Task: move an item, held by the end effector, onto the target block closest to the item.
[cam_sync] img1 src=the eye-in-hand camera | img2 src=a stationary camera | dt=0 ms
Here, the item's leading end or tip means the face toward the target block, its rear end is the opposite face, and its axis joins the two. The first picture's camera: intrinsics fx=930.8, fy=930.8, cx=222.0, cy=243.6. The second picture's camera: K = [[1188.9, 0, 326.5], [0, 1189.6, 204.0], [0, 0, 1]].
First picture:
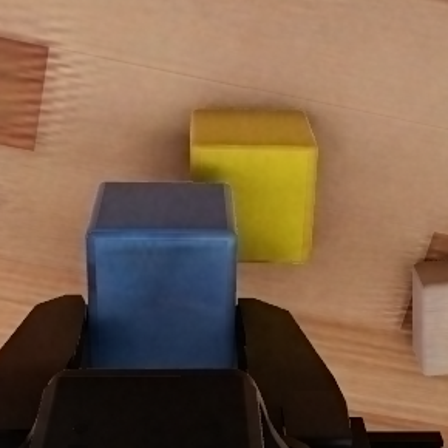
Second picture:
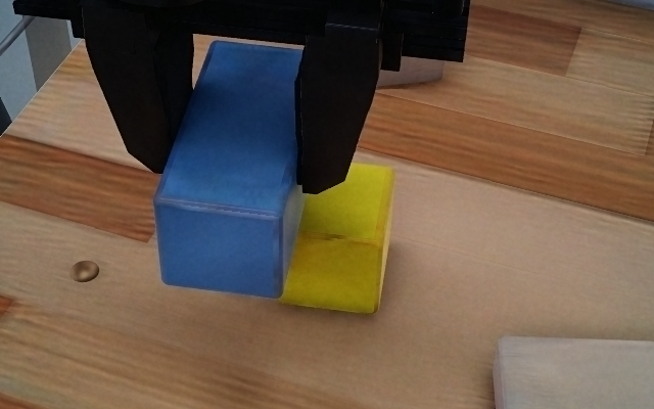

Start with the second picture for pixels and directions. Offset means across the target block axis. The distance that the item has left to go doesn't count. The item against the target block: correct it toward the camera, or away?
away
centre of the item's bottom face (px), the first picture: (165, 302)
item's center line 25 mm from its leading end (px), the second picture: (243, 130)
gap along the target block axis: 12.1 mm
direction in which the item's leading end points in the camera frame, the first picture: [-0.03, -0.42, 0.91]
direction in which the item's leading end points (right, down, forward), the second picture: [-0.02, 0.71, 0.70]
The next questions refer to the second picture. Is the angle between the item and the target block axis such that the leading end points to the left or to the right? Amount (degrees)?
left, 1°
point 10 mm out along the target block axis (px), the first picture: (255, 224)
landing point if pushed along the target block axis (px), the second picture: (248, 238)
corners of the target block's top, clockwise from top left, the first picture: (191, 144), (319, 146), (310, 266), (189, 265)
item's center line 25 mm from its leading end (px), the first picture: (162, 359)
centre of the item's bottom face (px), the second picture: (246, 205)
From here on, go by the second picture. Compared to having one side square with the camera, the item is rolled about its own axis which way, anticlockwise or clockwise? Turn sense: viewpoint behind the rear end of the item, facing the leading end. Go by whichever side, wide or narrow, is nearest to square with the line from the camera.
clockwise
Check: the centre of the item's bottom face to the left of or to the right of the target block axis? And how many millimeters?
left, 23.3 mm
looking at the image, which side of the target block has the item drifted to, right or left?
left
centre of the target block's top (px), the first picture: (252, 207)
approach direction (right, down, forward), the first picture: [-0.02, -0.43, 0.90]
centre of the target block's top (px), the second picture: (335, 196)
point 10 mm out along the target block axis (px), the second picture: (336, 169)
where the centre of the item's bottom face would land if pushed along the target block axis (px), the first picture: (166, 278)
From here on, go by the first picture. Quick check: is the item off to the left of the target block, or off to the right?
It's off to the left.
